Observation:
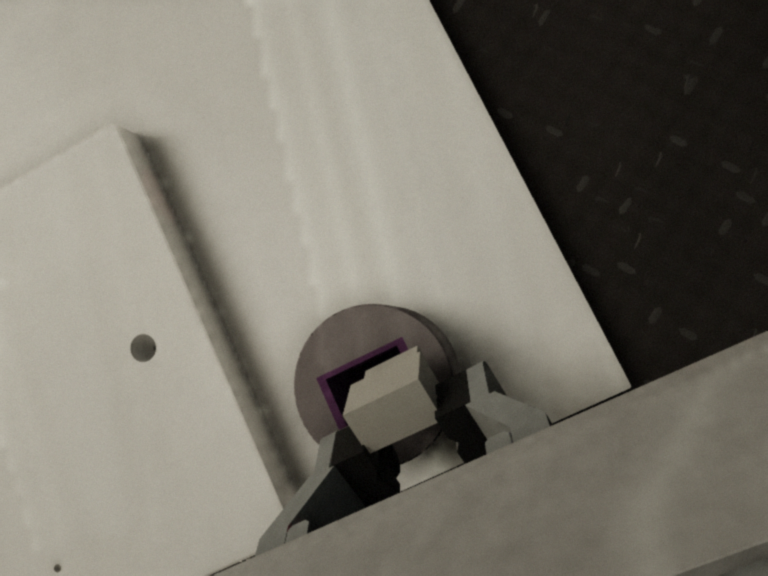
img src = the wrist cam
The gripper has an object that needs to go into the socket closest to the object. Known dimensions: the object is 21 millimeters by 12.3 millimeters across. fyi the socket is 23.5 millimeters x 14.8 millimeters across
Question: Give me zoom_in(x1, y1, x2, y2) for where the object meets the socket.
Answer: zoom_in(300, 200, 550, 450)
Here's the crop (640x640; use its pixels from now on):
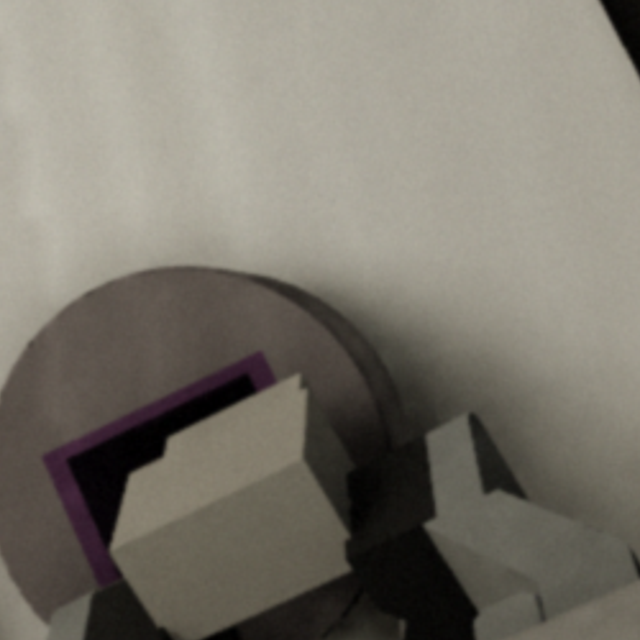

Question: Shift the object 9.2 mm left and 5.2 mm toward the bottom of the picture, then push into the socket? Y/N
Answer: No. Swing the object's rear end 6° left and 22° toward the top of the picture, pivoting on its leading end. Then make that move, and slide it straight in.

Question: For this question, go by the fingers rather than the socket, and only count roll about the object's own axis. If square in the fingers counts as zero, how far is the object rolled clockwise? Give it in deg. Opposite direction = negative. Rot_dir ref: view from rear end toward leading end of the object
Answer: 0

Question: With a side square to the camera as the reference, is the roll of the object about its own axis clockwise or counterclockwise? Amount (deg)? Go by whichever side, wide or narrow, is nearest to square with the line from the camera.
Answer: 36° counterclockwise

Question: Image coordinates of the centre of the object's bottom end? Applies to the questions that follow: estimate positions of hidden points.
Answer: (252, 435)

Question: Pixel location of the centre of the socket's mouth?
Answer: (183, 476)

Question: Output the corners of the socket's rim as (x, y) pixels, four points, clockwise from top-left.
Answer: (65, 459), (247, 372), (304, 493), (119, 578)

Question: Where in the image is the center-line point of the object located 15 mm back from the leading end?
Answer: (243, 502)

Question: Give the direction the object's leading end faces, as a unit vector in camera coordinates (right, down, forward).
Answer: [0.08, -0.33, 0.94]

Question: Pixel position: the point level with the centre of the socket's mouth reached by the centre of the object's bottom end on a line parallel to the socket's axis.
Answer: (263, 431)

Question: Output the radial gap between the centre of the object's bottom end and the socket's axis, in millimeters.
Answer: 10.6
